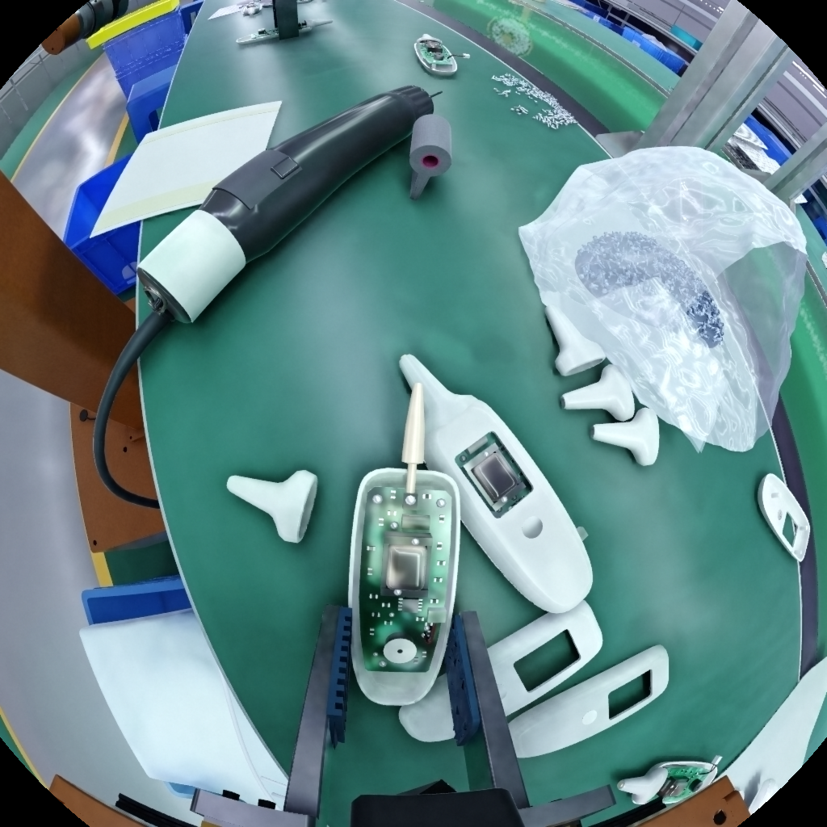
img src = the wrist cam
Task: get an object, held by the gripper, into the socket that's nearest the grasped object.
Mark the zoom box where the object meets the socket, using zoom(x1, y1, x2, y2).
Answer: zoom(250, 60, 720, 530)
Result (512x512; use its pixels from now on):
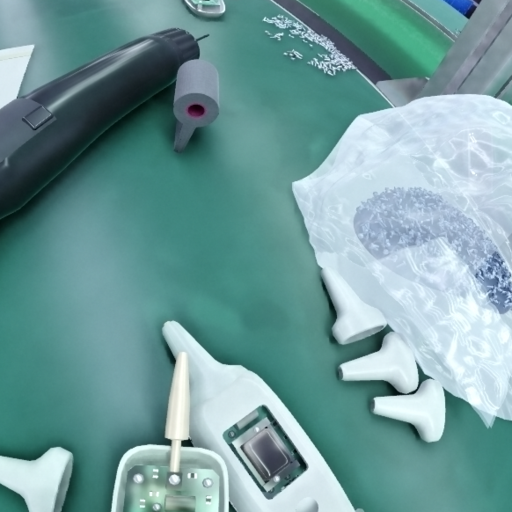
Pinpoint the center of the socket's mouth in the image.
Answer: [196, 110]
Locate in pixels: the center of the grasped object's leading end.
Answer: [182, 352]
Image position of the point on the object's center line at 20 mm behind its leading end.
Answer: [177, 422]
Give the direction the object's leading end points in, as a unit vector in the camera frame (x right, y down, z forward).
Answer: [0.07, -0.99, 0.07]
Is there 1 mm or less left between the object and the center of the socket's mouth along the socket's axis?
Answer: no
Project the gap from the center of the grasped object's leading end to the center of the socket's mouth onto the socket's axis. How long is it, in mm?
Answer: 118.4 mm
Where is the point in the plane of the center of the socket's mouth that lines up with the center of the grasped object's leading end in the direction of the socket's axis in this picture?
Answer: [195, 104]
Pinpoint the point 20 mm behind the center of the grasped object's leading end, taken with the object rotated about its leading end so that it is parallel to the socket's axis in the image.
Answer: [179, 421]
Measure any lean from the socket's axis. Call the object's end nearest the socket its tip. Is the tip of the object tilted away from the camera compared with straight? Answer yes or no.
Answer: no
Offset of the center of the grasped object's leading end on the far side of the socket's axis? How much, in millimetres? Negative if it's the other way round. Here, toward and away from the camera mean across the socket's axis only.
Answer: -3.6
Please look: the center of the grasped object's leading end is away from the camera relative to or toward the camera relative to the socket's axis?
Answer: toward
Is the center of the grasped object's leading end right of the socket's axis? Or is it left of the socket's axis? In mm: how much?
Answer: left, 0.4 mm
